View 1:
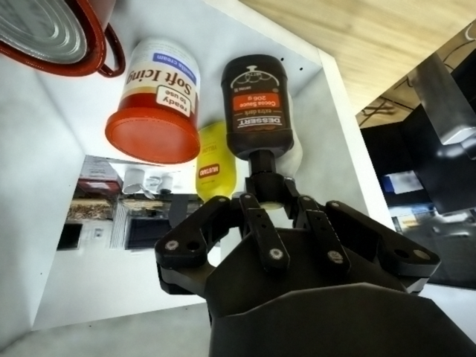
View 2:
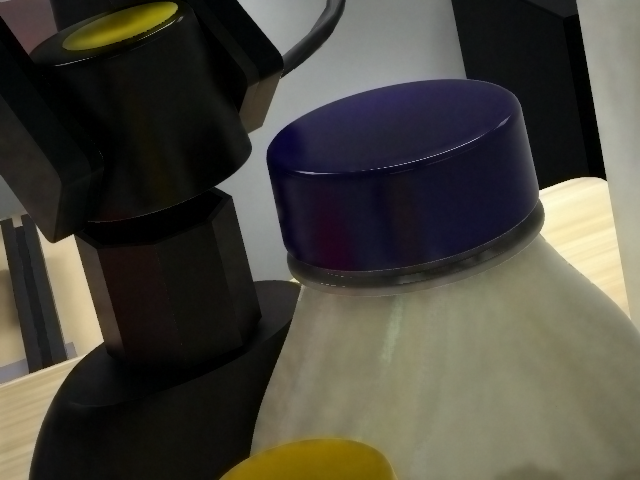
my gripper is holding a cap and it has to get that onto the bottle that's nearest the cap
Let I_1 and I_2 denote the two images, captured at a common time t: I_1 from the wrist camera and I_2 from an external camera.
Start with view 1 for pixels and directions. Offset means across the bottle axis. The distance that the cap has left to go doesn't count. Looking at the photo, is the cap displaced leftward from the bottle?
No

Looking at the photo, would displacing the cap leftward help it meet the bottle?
Yes

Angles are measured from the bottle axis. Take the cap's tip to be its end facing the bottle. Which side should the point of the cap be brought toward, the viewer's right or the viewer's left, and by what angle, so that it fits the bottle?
The viewer's left, 3.2°

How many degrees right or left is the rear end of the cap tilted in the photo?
3.2° left.

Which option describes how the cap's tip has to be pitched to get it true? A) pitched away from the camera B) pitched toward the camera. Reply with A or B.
B

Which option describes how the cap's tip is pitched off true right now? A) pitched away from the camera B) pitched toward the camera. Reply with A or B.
A

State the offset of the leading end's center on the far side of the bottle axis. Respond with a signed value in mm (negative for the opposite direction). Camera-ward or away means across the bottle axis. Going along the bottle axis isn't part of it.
-0.8

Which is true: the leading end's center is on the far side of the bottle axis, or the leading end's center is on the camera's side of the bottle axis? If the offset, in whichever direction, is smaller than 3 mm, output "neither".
neither
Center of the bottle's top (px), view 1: [262, 175]
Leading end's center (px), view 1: [267, 179]
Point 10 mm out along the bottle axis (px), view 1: [263, 185]
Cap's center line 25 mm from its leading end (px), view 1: [268, 204]
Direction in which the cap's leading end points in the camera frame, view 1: [0.03, -0.91, 0.42]
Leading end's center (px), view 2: [160, 178]
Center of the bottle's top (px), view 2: [152, 214]
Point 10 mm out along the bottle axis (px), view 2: [137, 158]
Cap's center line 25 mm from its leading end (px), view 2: [108, 38]
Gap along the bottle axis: 4.7 mm
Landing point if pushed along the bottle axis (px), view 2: [167, 204]
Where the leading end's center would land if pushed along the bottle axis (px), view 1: [266, 175]
